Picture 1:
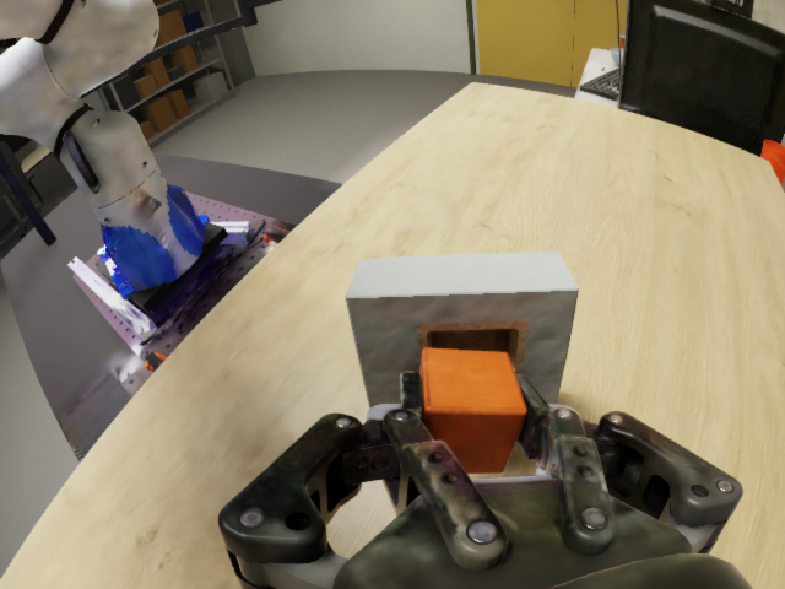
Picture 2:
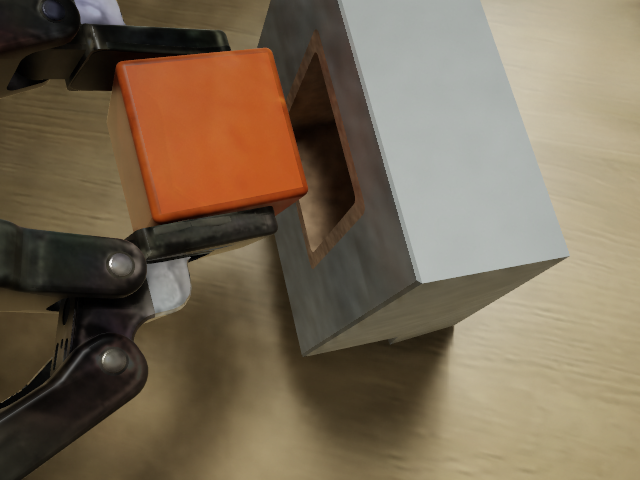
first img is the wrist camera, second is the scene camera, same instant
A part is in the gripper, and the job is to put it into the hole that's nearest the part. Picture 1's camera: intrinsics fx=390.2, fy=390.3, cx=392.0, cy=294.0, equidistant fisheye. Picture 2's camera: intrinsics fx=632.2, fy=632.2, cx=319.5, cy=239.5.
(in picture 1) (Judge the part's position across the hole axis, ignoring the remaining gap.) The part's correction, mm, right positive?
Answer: 6.5 mm
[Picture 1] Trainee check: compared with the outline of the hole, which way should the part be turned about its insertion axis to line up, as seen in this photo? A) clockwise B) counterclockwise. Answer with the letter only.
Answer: B
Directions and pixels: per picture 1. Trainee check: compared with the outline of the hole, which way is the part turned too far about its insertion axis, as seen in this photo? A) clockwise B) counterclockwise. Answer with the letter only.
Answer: A
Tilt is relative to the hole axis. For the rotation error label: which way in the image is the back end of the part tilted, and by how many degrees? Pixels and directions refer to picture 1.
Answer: Right, 5°
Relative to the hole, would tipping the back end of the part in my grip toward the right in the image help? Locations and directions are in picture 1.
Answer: No
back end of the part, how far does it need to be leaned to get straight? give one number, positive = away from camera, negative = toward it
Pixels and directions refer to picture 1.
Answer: +3°
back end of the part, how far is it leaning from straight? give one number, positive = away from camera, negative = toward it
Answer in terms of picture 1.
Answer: -3°
